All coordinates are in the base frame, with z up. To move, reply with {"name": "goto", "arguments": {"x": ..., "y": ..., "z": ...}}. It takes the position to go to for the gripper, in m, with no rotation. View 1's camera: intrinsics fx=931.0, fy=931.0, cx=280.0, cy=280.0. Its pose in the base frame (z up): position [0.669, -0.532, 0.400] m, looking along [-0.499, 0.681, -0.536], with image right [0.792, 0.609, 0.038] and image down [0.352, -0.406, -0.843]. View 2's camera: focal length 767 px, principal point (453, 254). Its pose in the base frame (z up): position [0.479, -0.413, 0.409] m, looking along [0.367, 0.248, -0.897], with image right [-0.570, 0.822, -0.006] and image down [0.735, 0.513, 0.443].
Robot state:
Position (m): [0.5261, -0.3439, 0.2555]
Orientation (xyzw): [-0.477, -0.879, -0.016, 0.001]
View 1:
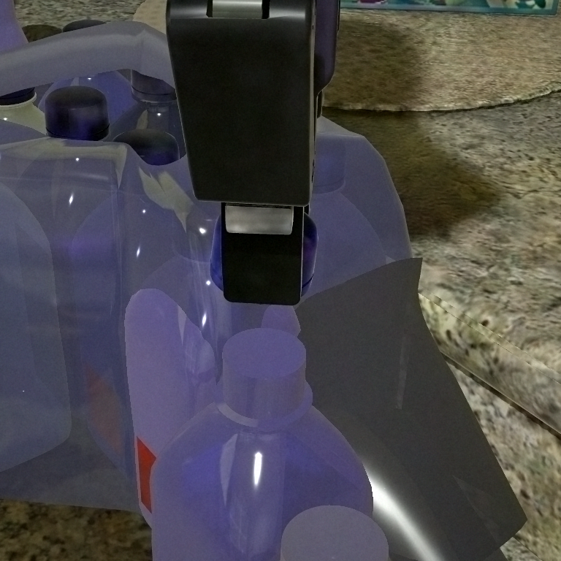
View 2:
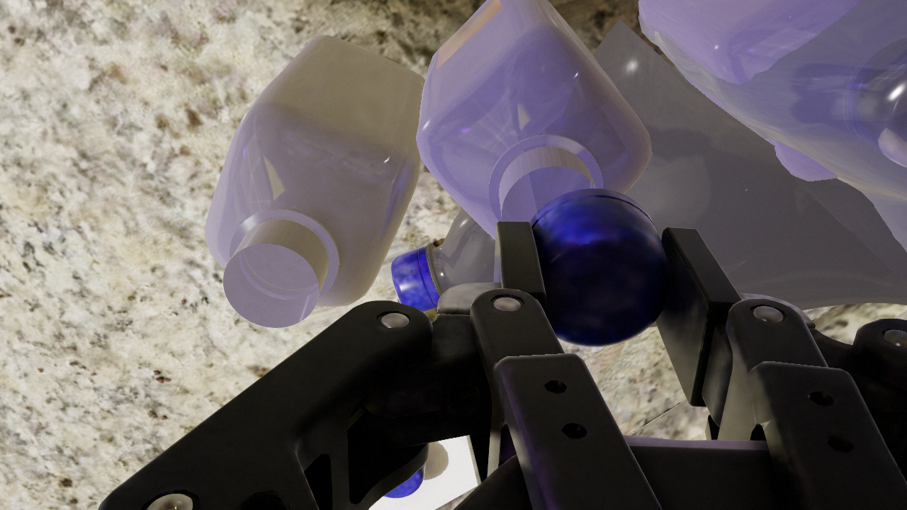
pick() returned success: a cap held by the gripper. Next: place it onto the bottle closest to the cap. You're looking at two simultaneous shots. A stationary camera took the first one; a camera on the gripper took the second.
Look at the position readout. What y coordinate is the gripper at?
-0.3439
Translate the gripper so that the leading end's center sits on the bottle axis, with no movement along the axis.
{"name": "goto", "arguments": {"x": 0.5310, "y": -0.3472, "z": 0.2555}}
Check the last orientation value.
[-0.477, -0.879, -0.016, 0.001]
